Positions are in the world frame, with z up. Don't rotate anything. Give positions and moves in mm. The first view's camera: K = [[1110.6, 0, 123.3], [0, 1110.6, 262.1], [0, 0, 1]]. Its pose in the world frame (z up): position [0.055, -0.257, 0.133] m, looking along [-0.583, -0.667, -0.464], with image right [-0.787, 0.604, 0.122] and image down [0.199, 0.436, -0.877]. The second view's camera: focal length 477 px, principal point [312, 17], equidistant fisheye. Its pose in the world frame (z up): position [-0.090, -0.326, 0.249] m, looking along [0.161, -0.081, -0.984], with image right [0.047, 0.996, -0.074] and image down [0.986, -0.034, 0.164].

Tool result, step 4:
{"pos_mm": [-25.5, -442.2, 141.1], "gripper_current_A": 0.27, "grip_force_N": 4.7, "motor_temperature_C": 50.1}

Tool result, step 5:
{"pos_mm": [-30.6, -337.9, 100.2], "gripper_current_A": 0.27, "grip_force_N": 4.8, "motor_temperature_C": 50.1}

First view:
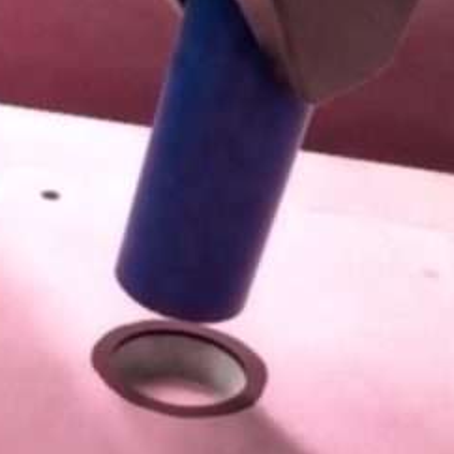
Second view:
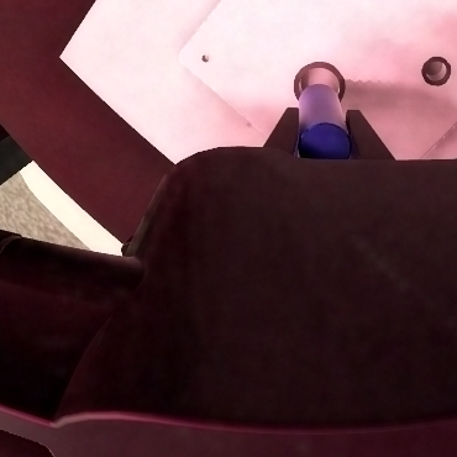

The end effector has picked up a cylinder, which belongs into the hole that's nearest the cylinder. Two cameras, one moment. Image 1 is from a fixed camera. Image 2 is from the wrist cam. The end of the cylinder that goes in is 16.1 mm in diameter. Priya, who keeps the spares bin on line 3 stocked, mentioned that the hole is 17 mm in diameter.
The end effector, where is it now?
[-30.6, -337.9, 100.2]

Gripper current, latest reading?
0.27 A

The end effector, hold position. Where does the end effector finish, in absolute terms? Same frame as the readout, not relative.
[-30.6, -337.9, 100.2]
